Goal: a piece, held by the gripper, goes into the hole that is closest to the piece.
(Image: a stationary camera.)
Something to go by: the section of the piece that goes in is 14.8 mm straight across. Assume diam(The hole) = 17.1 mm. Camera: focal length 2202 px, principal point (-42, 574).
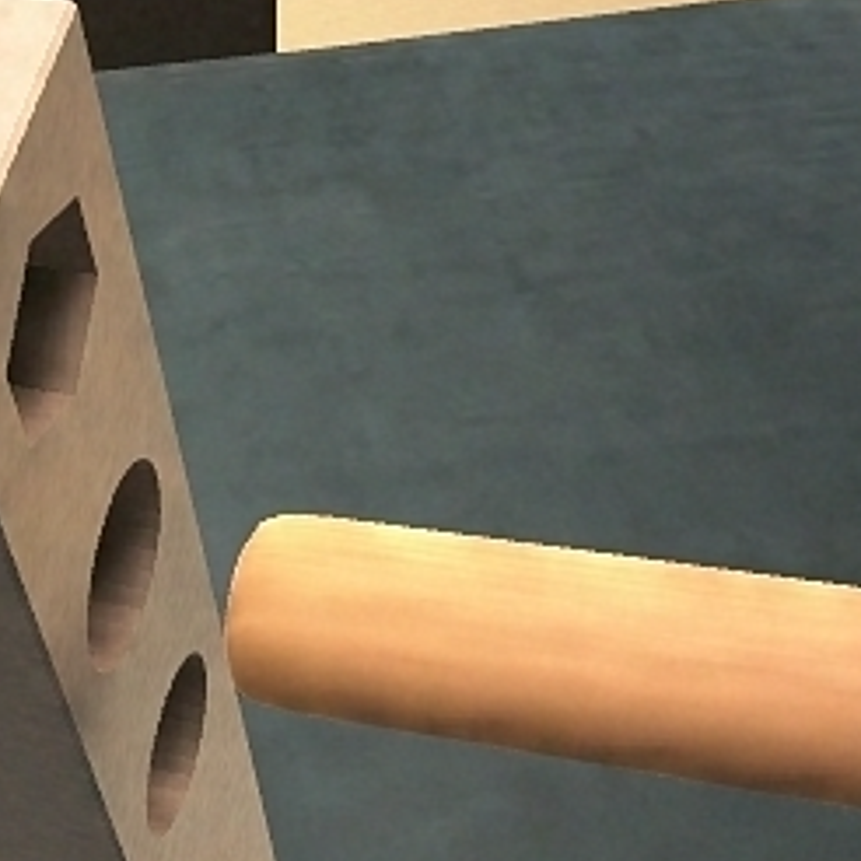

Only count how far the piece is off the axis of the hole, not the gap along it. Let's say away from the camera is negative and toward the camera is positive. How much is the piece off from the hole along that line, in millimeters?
+3 mm
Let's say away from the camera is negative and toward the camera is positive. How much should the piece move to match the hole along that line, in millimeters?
-3 mm
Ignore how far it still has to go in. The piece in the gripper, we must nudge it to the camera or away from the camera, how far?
Away from the camera, 3 mm.
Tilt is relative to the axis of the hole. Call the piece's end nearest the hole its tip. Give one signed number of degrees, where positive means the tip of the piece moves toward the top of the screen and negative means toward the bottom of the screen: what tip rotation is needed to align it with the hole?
3
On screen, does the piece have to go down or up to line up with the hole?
Up
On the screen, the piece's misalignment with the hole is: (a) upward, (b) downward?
(b) downward
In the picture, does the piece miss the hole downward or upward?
It misses downward in the picture.
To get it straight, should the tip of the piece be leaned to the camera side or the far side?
Lean it 3° to the camera side.
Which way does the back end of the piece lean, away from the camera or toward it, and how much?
Toward the camera, 3 degrees.
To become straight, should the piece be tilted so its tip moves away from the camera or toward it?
It should be tilted so its tip moves toward the camera.
